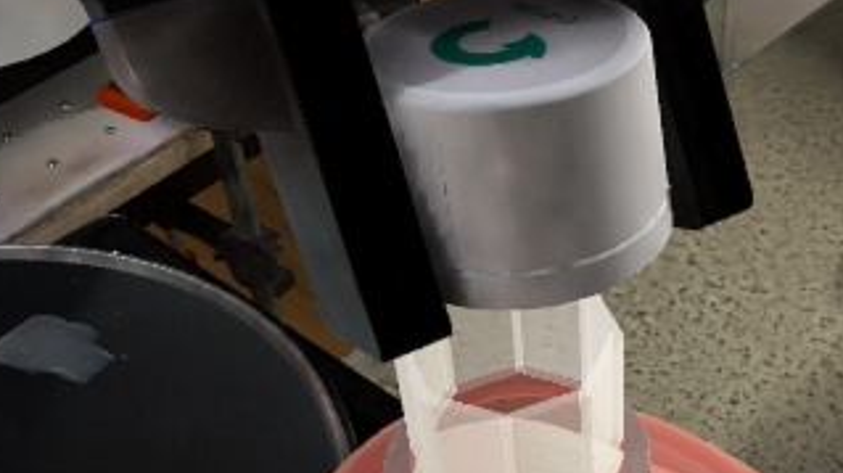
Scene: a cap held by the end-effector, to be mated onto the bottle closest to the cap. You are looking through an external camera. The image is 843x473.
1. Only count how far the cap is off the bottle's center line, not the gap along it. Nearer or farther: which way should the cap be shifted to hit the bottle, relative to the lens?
Nearer

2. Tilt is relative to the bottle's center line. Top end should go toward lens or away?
toward

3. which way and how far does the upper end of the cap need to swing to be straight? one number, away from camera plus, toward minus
-11°

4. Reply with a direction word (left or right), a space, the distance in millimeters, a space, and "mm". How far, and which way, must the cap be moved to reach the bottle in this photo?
left 3.2 mm

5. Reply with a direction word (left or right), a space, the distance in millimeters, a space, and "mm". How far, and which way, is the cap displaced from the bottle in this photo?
right 3.2 mm

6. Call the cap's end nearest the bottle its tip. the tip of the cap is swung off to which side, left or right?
right

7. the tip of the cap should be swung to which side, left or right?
left

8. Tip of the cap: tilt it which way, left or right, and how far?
5° to the left
